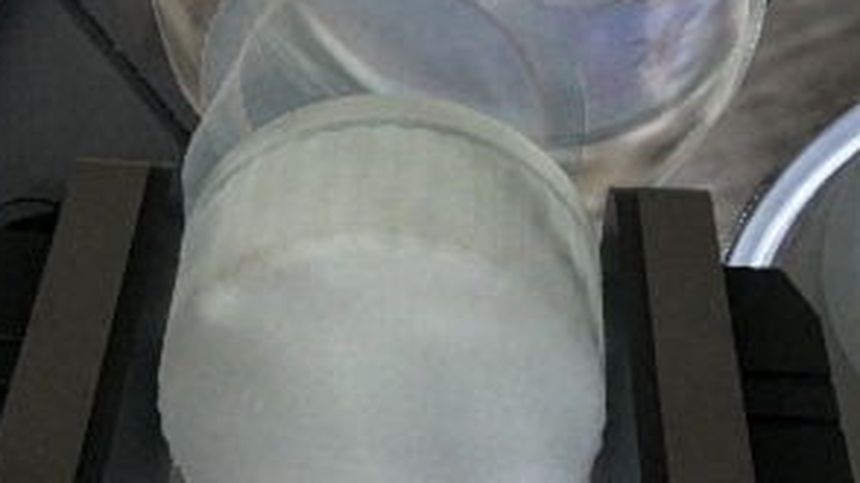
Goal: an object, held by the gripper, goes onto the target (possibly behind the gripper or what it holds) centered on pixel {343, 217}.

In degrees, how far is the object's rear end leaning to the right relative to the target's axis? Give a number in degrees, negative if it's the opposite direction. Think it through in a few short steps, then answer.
Leading end at (391, 274)
10 mm back along its center line: (383, 361)
If it were straight, that would be at (360, 357)
The difference has a component of 22.5 px to the right
At about 14.64 px/mm, that's 22.5 / 14.64 = 1.5 mm
Its rear end leans asin(1.5 / 10) = 9° that way, so its leading end points to the left
Answer: 9
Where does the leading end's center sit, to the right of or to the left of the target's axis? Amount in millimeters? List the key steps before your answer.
Leading end at (391, 274), target at (343, 217)
Gap along the axis ≈ 3.5 mm
Pushed straight on, it lands at (400, 247)
Its miss has a component of 64.2 px to the right
Scale that way ≈ 13.59 px/mm
Offset = 64.2 / 13.59 = 4.7 mm
Answer: Right, 4.7 mm
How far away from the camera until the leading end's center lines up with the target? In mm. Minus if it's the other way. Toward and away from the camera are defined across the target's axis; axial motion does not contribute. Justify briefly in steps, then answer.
Leading end at (391, 274), target at (343, 217)
Gap along the axis ≈ 3.5 mm
Pushed straight on, it lands at (400, 247)
Its miss has a component of 7.7 px further from the camera
Scale that way ≈ 11.0 px/mm
Offset = 7.7 / 11.0 = 0.7 mm
Answer: -0.7
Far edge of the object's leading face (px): (330, 428)
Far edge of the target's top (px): (296, 341)
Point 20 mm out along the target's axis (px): (274, 383)
